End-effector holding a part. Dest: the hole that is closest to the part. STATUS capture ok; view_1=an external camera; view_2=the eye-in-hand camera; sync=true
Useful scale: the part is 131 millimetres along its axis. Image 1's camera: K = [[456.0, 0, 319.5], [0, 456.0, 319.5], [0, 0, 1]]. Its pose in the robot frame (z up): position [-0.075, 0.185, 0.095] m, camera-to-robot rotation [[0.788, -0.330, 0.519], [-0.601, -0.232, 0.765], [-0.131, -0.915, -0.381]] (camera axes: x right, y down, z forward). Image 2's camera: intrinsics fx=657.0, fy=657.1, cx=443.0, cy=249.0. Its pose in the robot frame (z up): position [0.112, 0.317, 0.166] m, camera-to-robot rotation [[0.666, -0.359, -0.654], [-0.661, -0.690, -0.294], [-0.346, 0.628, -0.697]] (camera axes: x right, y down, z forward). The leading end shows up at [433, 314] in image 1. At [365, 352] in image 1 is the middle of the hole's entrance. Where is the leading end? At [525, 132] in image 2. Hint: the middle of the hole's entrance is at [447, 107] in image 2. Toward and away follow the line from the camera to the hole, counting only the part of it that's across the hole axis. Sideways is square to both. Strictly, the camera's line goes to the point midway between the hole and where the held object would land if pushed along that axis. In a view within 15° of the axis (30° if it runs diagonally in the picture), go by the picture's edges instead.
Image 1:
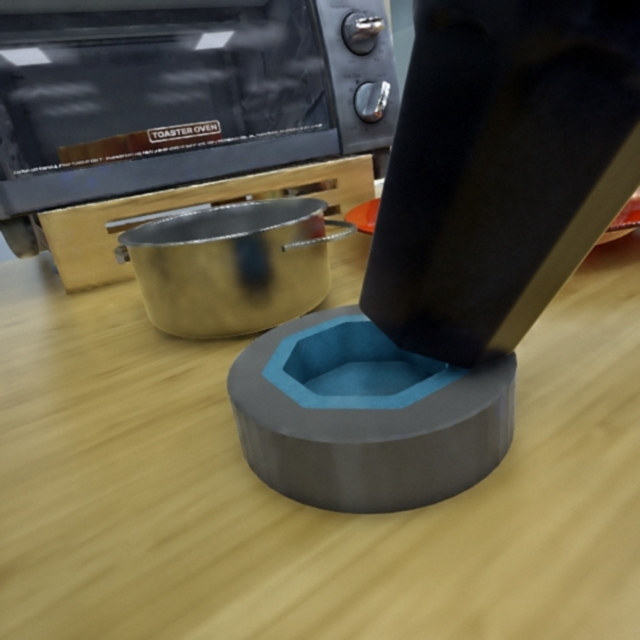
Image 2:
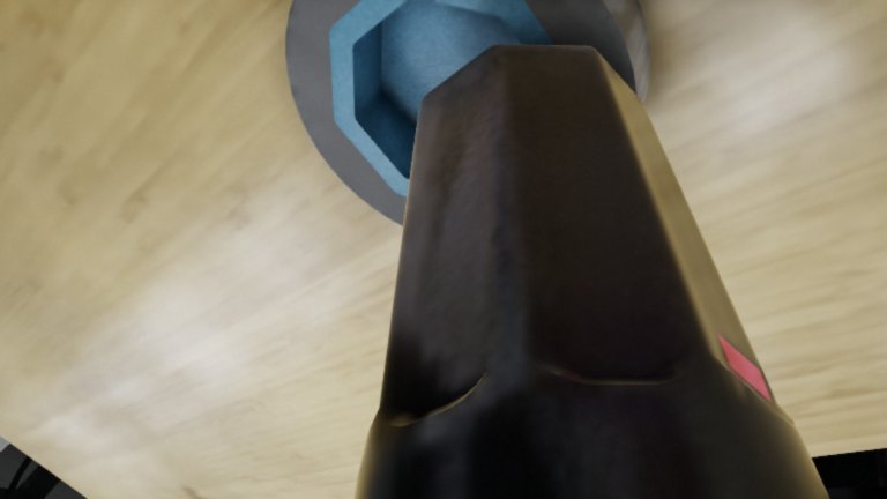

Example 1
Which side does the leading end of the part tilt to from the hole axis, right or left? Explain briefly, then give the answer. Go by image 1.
Leading end at [433, 314]
50 mm back along its center line: [499, 166]
If it were straight, that would be at [427, 155]
The difference has a component of 67.3 px right
At about 3.76 px/mm, that's 67.3 / 3.76 = 17.9 mm
Its back end leans asin(17.9 / 50) = 21° that way, so its leading end points left
Final answer: Left
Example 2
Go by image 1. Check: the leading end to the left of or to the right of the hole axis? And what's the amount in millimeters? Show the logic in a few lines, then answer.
Leading end at [433, 314], hole at [365, 352]
Gap along the axis ≈ 10.6 mm
Pushed straight in, it lands at [434, 343]
Its miss has a component of 69.8 px right
Scale that way ≈ 2.98 px/mm
Offset = 69.8 / 2.98 = 23.4 mm
Final answer: Right, 23.4 mm
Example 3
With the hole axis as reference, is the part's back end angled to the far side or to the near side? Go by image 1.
Near side
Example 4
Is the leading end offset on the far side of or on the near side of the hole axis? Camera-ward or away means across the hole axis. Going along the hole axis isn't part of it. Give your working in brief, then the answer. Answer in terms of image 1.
Image 1: leading end at [433, 314], hole at [365, 352]
Image 2: leading end at [525, 132], hole at [447, 107]
Let g be the gap along the axis, d the offset away from image 1's camera, and s the offset to the right in image 1
s ≈ 23.4 mm
In image 1 it looks 10.2 mm out along the axis: 0.89 g + 0.45 d - 0.04 s = 10.2
In image 2 it looks -6.3 mm out along the axis: 0.58 g - 0.7 d - 0.42 s = -6.3
Solving: g = 10.6 mm, d = 3.8 mm
Final answer: Far side
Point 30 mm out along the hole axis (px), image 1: [356, 268]
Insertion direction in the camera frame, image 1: [0.13, 0.92, 0.38]
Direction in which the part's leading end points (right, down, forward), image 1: [-0.21, 0.78, 0.59]
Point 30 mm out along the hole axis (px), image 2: [402, 170]
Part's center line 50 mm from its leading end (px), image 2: [551, 315]
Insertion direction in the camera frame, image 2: [0.35, -0.63, 0.70]
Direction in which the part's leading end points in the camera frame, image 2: [-0.02, -0.80, 0.60]
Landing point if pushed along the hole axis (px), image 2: [537, 110]
